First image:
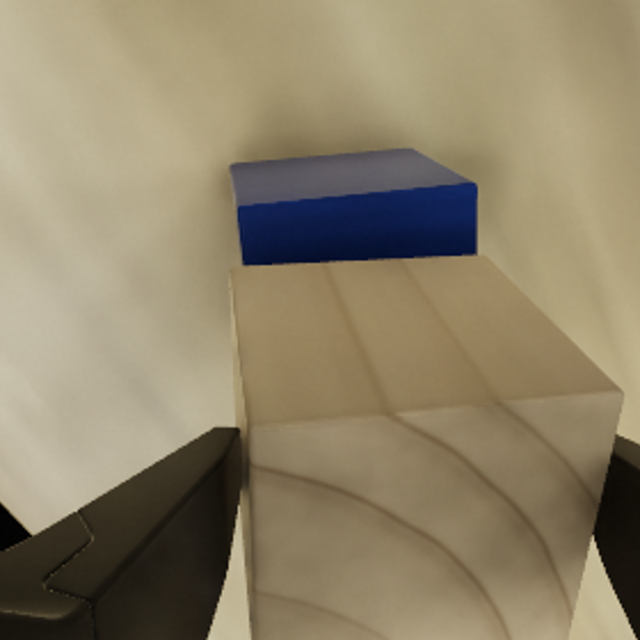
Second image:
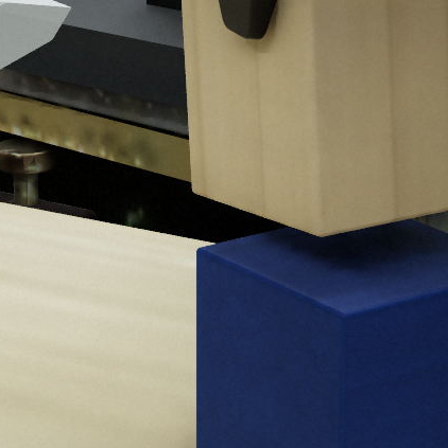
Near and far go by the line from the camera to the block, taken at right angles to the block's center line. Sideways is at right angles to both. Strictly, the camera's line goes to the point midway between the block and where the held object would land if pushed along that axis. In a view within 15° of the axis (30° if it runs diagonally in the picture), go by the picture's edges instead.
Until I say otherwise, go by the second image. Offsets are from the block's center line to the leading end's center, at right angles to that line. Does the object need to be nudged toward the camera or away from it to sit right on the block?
Toward it

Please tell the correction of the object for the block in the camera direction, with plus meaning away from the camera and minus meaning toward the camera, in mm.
-10 mm

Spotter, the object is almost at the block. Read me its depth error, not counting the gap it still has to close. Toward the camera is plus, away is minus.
-10 mm

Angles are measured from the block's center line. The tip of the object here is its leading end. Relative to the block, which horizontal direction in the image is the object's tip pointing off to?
Right

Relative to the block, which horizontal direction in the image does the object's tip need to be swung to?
Left

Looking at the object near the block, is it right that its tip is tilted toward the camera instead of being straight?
Yes

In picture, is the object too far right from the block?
No

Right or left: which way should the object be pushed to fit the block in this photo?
It should be pushed to the right.

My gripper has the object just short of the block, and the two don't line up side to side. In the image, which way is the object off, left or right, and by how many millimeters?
Left, 2 mm
